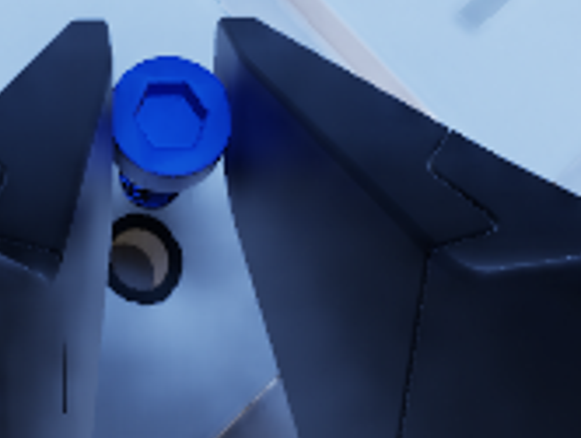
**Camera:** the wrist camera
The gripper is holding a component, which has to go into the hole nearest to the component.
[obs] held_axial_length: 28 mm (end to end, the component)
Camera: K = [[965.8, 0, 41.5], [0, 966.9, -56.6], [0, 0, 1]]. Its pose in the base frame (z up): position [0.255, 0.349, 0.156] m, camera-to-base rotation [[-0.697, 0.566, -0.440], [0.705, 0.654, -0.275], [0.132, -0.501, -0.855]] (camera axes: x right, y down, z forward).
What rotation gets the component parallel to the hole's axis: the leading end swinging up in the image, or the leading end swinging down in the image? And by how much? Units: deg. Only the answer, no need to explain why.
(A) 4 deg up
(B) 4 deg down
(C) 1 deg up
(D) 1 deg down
B
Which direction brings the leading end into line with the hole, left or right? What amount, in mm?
Right, 3.2 mm
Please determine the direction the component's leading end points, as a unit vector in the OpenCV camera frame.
[0.04, 0.45, 0.89]
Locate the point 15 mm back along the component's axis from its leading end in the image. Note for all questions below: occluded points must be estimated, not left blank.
[159, 146]
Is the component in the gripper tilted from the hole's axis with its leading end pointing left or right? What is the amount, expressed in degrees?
Right, 10 deg
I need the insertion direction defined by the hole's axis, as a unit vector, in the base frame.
[0.00, 0.00, -1.00]
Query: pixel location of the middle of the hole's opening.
[140, 258]
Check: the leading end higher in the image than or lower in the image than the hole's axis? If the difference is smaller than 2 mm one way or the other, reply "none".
Higher
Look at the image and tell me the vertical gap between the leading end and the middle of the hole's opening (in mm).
21.8 mm
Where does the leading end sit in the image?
[150, 176]
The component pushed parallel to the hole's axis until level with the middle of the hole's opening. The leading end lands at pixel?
[117, 220]
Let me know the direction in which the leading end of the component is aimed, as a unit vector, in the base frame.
[-0.17, 0.07, -0.98]
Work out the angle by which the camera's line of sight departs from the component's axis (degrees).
13 deg
